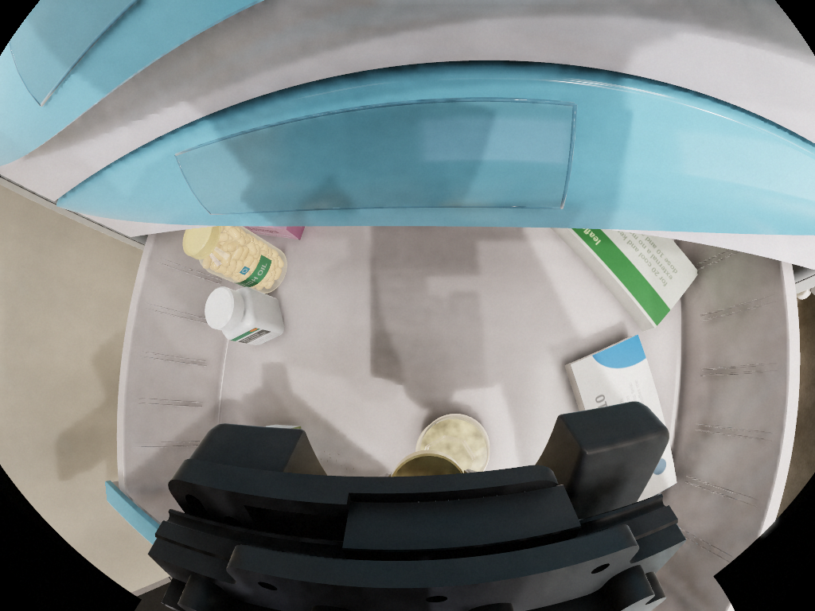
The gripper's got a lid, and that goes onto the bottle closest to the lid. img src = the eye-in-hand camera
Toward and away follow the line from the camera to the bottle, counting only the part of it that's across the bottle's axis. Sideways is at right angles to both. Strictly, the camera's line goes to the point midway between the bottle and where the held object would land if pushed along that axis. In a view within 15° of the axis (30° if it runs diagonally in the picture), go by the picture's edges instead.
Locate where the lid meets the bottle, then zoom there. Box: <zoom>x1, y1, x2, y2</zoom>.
<zoom>380, 420, 510, 550</zoom>
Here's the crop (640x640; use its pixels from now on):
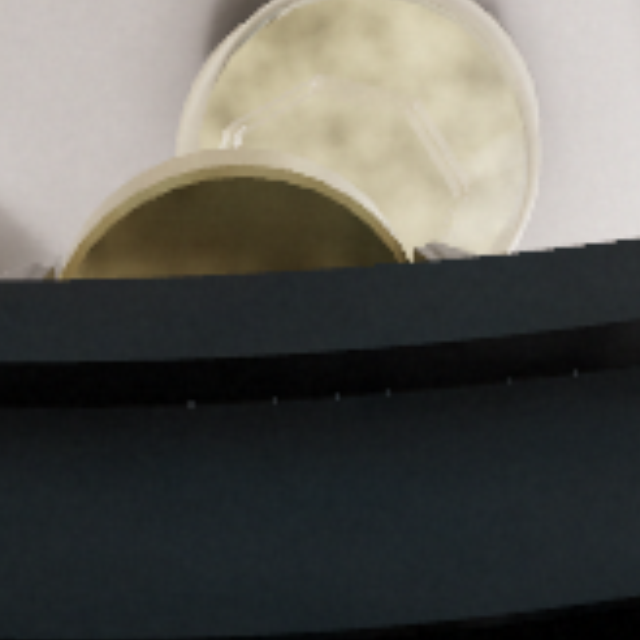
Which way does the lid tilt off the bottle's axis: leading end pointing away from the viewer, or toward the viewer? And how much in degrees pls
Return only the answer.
Away, 6.8°
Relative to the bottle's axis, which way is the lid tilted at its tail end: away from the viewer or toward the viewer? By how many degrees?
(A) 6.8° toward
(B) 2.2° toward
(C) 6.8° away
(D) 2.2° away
A
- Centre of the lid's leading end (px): (235, 317)
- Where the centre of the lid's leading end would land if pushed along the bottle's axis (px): (273, 252)
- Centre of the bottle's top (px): (332, 211)
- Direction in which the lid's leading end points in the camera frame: [0.03, 0.24, 0.97]
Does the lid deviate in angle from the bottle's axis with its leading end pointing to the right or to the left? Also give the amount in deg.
Left, 10.2°
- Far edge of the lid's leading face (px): (155, 463)
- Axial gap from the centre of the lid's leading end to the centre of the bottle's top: 25 mm
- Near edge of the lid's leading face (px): (315, 162)
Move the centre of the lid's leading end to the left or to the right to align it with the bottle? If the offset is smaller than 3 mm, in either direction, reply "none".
Right
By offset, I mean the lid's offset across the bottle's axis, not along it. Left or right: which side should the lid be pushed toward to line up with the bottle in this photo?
right
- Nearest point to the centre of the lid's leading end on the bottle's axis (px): (302, 273)
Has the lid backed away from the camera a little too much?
Yes
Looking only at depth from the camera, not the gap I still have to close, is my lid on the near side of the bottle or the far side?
It's on the far side.
